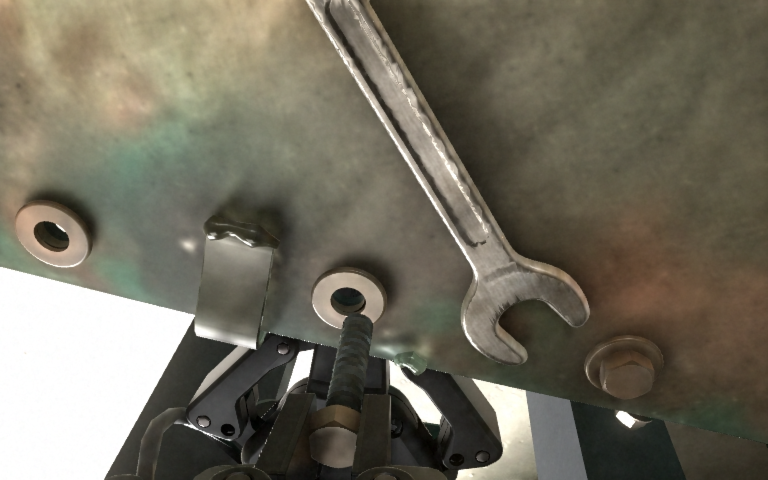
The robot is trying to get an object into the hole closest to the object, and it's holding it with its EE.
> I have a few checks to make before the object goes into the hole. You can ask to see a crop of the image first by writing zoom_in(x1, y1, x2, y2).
zoom_in(280, 260, 440, 420)
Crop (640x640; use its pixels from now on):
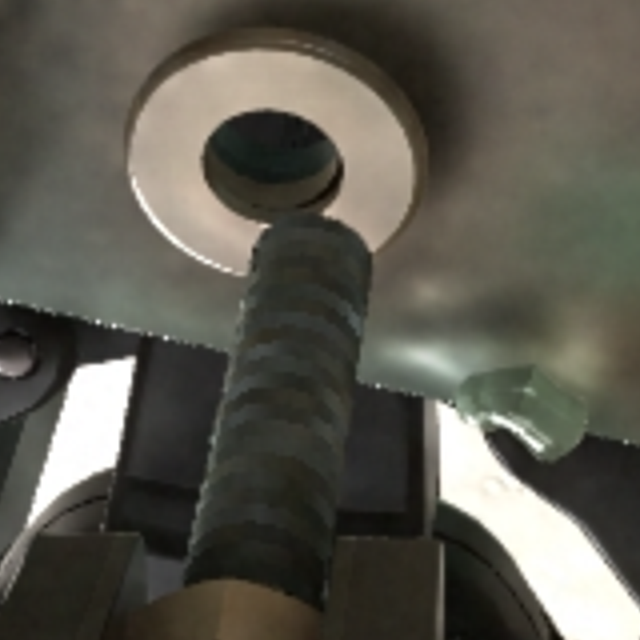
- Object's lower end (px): [313, 255]
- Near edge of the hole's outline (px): [284, 110]
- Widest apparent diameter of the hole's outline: 145 px
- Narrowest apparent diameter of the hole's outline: 114 px
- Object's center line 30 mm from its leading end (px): [260, 547]
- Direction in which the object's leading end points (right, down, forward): [0.08, -0.52, 0.85]
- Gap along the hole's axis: 9.0 mm
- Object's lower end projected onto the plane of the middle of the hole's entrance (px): [328, 182]
